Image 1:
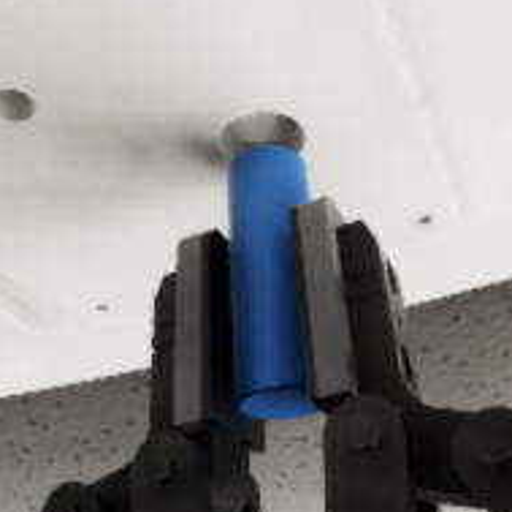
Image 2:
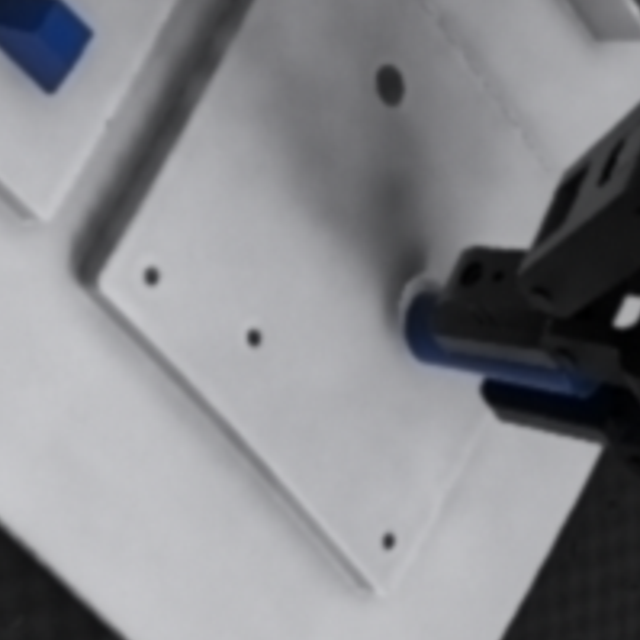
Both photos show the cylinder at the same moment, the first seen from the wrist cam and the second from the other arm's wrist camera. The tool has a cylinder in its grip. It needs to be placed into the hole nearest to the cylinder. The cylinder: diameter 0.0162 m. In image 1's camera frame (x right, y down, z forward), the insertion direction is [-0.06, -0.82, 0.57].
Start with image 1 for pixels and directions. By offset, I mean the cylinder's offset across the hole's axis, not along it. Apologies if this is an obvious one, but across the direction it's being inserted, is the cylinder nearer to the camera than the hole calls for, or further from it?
further
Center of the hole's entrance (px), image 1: (261, 142)
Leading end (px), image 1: (266, 169)
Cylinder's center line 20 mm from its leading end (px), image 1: (273, 255)
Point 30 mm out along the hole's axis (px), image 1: (272, 273)
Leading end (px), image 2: (427, 327)
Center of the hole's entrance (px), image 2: (425, 314)
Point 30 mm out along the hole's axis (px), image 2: (518, 329)
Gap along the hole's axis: 4 mm
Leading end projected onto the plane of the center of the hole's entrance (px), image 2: (416, 325)
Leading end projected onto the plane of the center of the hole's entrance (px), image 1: (265, 154)
